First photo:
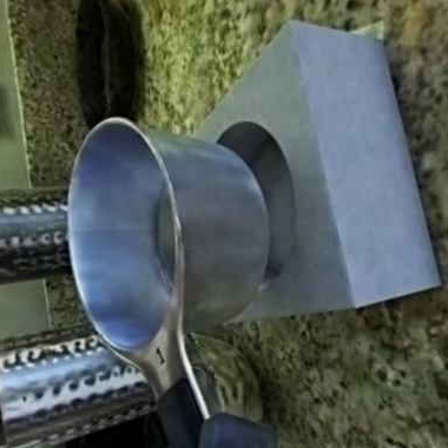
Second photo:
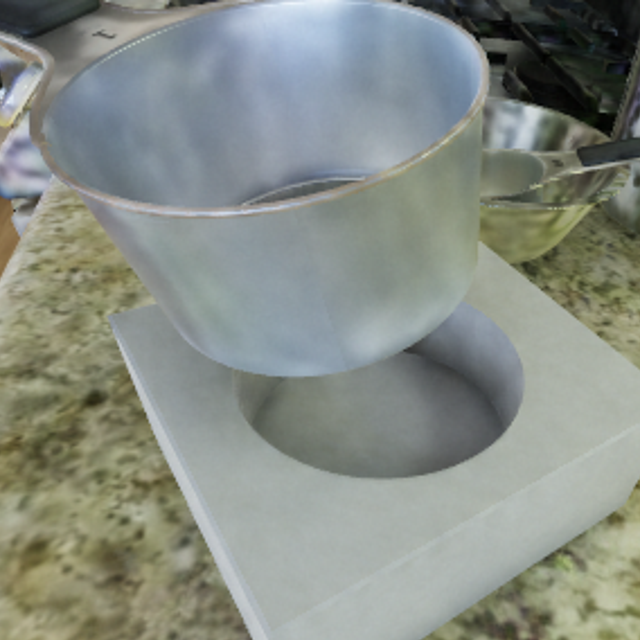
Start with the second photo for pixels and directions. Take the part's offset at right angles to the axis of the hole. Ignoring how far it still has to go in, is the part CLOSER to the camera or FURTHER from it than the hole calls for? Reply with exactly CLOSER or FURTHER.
FURTHER
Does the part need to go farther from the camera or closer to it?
Closer to the camera, by 7.4 mm.
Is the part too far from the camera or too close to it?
Too far from the camera, by 7.4 mm.
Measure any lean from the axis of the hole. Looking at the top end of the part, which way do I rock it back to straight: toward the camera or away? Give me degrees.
Away from the camera, 6°
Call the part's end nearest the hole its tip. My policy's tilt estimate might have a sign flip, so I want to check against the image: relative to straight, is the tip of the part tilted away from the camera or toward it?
The tip is tilted away from the camera.
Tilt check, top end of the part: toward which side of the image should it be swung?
Right
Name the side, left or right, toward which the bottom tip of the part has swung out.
right
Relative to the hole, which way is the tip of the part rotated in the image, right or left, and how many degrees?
Right, 10 degrees
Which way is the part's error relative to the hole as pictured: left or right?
Left
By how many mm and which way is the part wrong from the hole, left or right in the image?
15.3 mm left
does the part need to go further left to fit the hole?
no
